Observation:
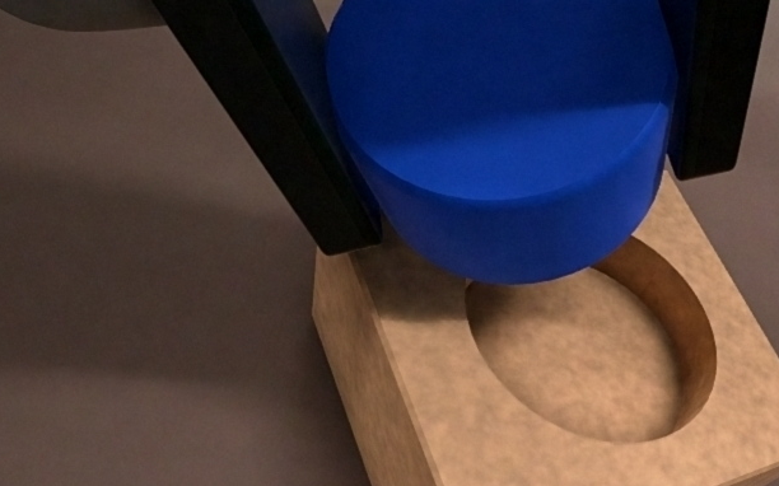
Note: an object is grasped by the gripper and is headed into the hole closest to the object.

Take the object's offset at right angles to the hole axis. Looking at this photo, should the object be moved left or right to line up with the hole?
It should be moved right.

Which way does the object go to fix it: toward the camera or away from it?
Toward the camera, 8.0 mm.

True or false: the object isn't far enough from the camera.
False

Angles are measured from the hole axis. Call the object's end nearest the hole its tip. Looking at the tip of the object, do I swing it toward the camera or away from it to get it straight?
Toward

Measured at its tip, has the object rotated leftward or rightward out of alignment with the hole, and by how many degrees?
Rightward, 16°

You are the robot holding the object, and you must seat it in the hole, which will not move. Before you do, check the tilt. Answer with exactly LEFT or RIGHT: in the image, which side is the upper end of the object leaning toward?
LEFT
